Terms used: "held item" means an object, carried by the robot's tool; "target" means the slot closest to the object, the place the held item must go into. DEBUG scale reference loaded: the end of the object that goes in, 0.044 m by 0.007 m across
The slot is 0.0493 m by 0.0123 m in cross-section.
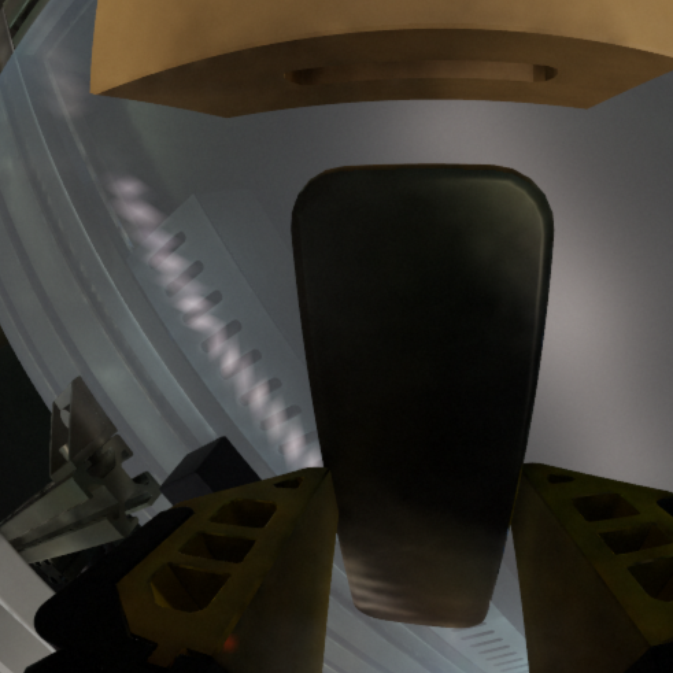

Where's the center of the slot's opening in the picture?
(419, 69)
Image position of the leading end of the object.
(417, 163)
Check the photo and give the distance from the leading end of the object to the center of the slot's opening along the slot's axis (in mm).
18 mm
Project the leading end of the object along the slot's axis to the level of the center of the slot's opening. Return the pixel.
(416, 55)
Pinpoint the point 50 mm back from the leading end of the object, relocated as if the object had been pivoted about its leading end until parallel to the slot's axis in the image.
(417, 436)
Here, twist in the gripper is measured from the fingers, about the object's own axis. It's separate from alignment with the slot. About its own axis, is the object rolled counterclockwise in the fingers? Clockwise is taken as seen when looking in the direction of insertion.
Yes
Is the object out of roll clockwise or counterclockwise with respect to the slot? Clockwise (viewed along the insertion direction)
Counterclockwise
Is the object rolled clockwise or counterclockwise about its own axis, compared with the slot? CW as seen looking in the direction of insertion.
Counterclockwise
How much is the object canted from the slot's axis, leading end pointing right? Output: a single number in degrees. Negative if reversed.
-0.5
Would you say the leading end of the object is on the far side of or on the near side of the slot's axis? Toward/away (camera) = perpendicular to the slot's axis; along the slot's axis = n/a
Near side
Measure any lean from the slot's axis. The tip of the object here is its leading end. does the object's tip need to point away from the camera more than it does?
yes
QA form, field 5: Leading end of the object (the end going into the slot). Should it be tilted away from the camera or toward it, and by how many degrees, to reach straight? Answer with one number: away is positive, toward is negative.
3.9°
